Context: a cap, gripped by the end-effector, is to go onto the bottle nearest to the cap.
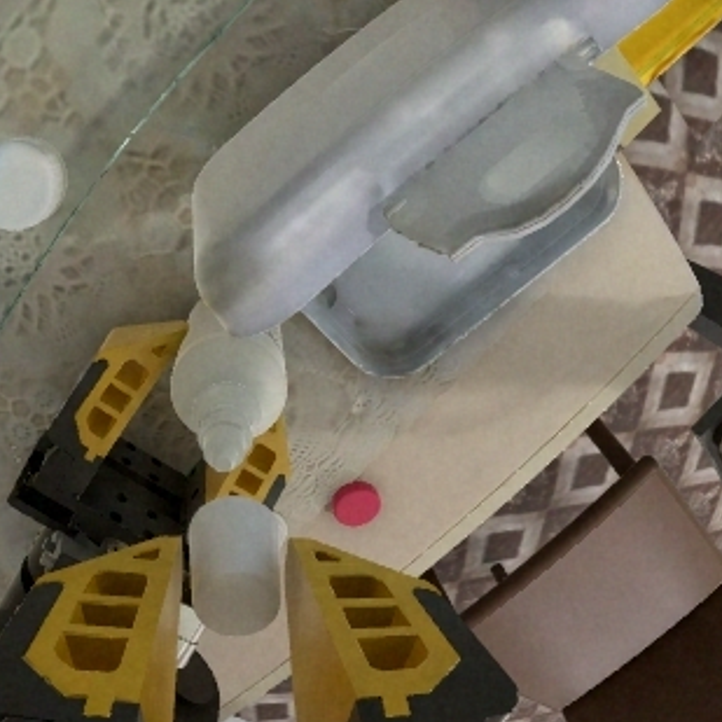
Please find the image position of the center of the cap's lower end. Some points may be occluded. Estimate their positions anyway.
(234, 534)

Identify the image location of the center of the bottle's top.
(223, 464)

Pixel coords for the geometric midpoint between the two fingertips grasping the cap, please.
(236, 558)

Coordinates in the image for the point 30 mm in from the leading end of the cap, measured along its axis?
(236, 606)

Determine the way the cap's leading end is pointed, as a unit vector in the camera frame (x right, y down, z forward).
[-0.15, -0.35, 0.92]

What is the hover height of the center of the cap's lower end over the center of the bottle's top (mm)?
26.8 mm

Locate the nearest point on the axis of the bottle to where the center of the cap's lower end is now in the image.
(221, 521)

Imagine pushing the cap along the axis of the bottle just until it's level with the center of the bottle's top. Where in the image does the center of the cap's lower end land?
(234, 477)

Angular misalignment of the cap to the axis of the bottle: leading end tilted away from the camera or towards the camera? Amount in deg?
Away, 8°

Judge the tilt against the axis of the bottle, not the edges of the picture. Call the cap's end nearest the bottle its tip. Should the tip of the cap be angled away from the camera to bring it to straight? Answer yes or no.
no

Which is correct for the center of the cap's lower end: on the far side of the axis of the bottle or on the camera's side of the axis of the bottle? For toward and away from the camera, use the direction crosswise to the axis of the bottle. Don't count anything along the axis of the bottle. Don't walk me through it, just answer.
Far side
